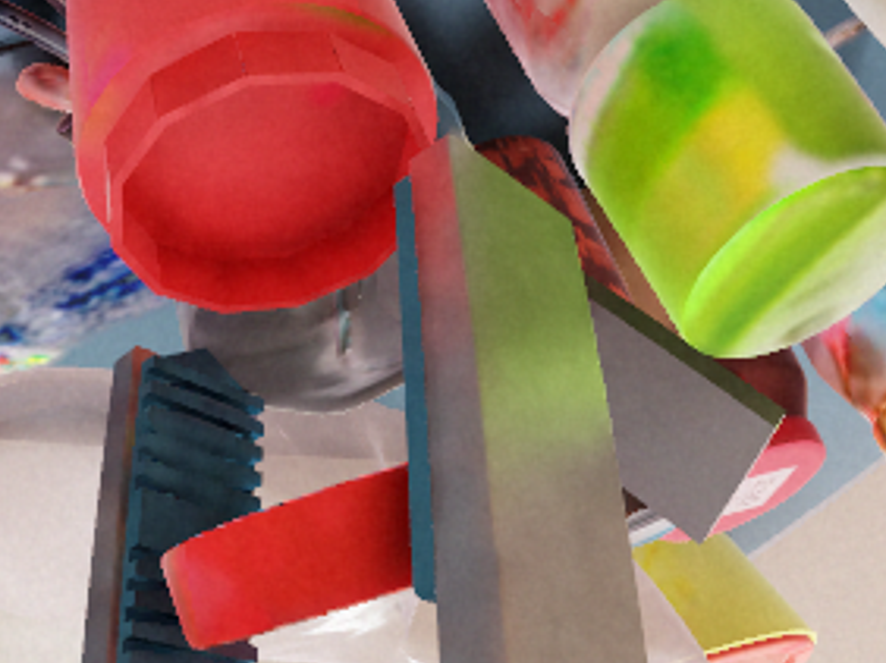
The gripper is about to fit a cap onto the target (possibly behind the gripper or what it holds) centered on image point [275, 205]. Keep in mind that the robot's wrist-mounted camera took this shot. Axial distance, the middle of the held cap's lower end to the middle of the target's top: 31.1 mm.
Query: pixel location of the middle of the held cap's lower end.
[349, 498]

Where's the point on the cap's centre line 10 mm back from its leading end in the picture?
[375, 577]

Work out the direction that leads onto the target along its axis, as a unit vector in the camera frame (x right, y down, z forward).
[-0.23, -0.79, 0.57]

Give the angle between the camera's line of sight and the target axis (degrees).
46.6 degrees

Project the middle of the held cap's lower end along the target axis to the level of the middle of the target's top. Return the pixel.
[295, 300]

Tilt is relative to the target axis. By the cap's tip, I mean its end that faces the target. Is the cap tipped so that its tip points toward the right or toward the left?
Its tip points toward the left.

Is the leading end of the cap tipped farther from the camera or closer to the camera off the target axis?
closer

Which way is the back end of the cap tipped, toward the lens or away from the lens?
Away from the lens

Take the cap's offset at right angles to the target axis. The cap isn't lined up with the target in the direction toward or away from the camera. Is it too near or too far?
Too far

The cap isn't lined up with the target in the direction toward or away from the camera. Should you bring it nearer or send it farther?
Nearer
